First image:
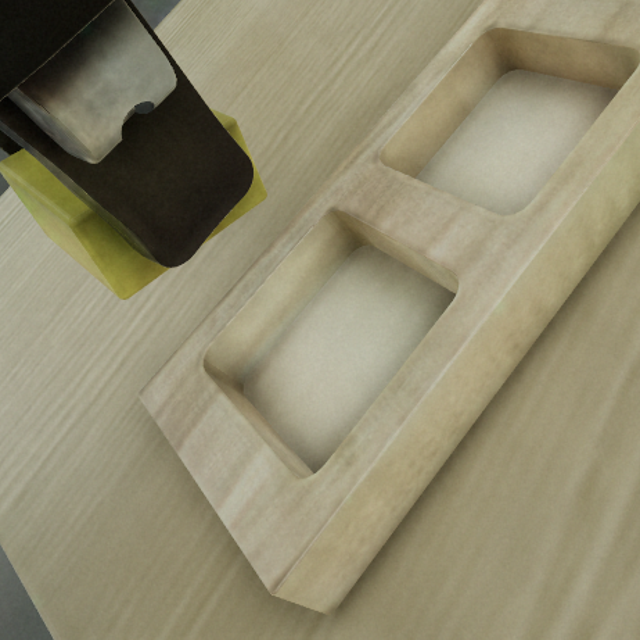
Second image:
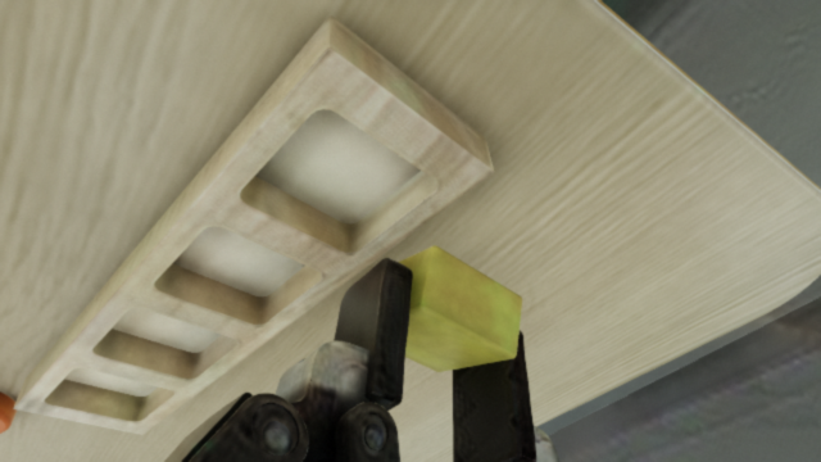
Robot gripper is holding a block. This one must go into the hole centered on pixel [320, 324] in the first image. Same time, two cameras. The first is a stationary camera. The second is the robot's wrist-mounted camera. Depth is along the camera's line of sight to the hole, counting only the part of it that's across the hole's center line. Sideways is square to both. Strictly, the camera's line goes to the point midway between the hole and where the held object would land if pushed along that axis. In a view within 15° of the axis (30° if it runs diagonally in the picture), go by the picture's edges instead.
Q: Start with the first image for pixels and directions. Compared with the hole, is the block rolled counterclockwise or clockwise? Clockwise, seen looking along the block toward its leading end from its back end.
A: Counterclockwise

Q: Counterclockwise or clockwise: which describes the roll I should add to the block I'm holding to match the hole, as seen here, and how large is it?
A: Clockwise, 6°.

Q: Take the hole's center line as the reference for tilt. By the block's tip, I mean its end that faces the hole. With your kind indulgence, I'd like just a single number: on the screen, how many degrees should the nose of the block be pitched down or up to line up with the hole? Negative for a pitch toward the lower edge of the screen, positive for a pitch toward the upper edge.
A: +18°

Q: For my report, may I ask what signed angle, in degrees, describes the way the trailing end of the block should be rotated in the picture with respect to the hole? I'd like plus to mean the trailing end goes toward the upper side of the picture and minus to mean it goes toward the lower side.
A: -18°

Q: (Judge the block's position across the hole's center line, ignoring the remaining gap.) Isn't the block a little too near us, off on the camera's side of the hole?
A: No

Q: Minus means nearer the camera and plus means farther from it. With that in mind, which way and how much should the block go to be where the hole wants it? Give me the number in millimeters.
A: -33 mm

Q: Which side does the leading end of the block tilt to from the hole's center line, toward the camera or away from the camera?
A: Away

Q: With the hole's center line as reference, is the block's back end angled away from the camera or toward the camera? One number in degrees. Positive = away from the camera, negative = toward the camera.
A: -6
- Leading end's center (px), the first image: (157, 218)
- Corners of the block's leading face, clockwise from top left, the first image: (47, 238), (182, 152), (271, 198), (125, 305)
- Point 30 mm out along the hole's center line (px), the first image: (199, 219)
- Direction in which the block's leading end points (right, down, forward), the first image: [0.20, 0.74, 0.65]
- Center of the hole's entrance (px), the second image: (338, 191)
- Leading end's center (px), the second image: (442, 285)
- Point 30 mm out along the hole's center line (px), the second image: (337, 285)
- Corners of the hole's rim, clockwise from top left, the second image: (322, 103), (443, 186), (351, 257), (231, 197)
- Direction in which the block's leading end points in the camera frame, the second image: [0.21, -0.83, 0.52]
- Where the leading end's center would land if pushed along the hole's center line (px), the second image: (435, 234)
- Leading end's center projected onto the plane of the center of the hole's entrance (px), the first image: (222, 271)

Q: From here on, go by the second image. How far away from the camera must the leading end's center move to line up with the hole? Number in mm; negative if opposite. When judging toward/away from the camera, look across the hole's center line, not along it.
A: -20

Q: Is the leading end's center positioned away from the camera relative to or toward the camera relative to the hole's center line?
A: Away

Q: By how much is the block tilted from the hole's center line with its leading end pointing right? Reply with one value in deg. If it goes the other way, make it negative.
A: 16

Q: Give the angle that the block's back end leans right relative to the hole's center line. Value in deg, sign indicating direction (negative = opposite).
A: -16

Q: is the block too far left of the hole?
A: no

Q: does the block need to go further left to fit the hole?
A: yes

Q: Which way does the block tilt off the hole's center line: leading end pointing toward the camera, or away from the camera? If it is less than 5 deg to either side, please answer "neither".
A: Toward

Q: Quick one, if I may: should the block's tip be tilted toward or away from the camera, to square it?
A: Away
